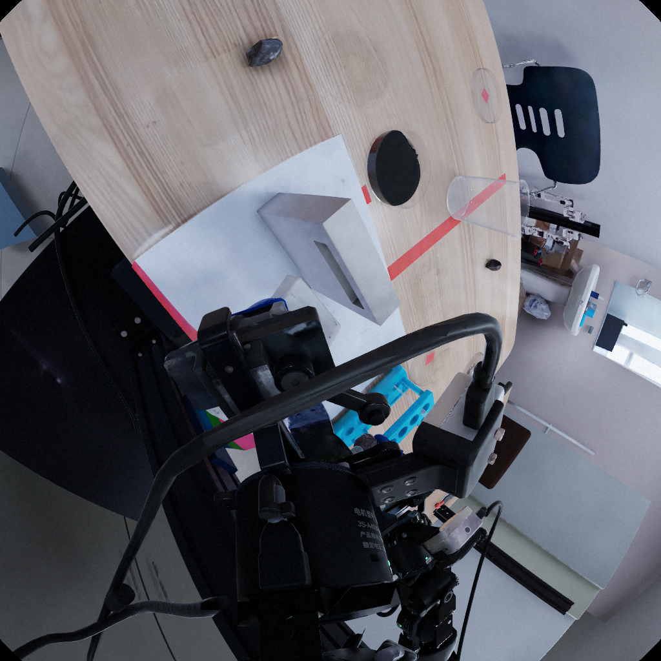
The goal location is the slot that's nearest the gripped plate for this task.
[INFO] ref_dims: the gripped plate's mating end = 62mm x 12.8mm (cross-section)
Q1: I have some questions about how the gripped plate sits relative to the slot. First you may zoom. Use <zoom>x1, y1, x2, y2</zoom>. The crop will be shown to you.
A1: <zoom>240, 210, 410, 380</zoom>
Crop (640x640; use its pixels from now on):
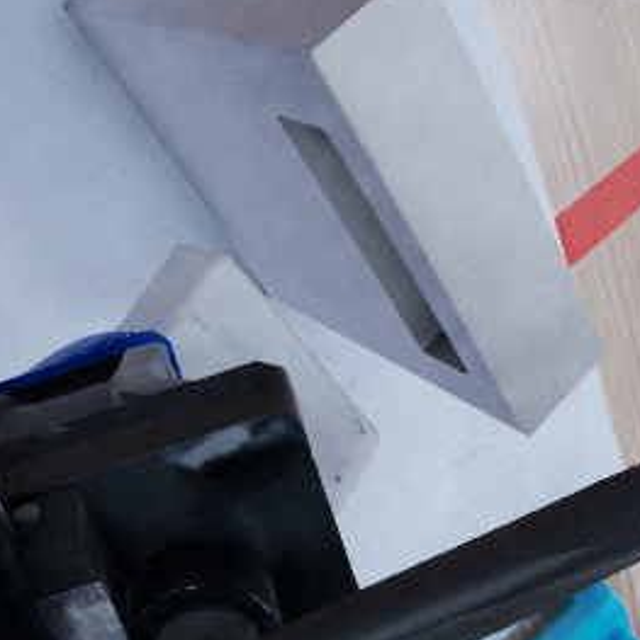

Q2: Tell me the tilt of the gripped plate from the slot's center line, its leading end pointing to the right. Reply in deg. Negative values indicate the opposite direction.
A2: -11

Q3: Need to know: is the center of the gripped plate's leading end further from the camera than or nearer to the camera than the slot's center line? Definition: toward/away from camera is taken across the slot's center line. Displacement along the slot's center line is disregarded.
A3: Further

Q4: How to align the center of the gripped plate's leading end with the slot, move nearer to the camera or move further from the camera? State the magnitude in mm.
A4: Nearer, 11.4 mm

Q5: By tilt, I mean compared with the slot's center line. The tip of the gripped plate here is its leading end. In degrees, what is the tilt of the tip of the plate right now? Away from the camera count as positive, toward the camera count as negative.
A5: +7°
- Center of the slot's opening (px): (379, 253)
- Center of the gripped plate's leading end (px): (292, 343)
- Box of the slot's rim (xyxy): [274, 113, 471, 377]
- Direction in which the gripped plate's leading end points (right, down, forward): [0.51, -0.82, 0.27]
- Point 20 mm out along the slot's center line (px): (304, 327)
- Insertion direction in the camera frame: [0.68, -0.71, 0.17]
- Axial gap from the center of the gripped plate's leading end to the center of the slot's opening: 21.1 mm
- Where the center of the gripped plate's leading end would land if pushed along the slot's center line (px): (368, 268)
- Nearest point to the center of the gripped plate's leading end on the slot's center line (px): (299, 332)
